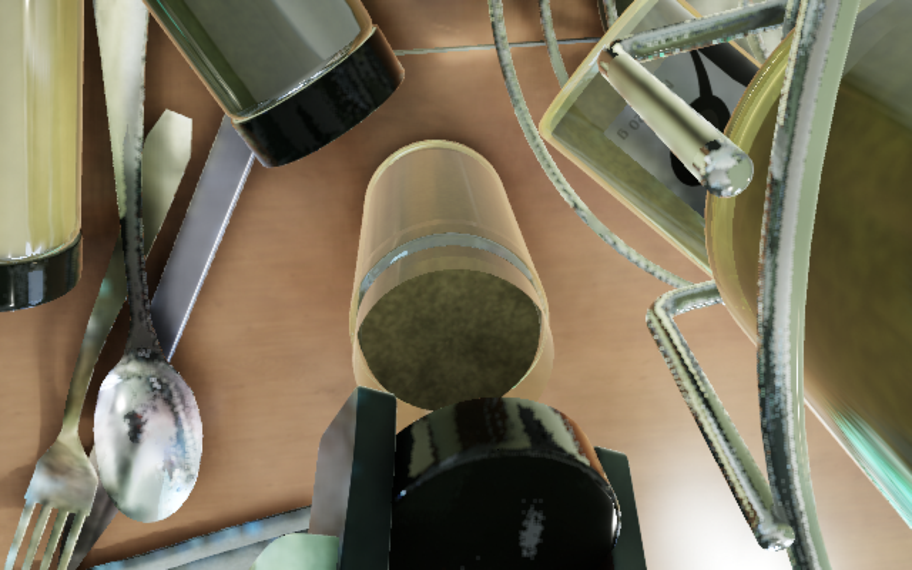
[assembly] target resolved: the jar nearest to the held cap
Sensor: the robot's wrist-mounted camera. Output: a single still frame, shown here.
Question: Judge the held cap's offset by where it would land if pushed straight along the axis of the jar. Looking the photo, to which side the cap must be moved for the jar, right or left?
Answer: Left
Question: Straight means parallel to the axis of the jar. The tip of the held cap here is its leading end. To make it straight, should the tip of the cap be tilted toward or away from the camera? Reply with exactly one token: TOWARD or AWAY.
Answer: AWAY
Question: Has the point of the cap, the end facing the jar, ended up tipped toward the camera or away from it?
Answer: Toward the camera
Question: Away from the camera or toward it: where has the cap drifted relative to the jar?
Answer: Away from it
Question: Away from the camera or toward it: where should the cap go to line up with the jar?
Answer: Toward it
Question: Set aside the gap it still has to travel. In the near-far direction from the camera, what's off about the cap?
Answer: It's too far from the camera.
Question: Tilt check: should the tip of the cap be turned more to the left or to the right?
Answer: right
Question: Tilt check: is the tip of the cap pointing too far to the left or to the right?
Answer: left
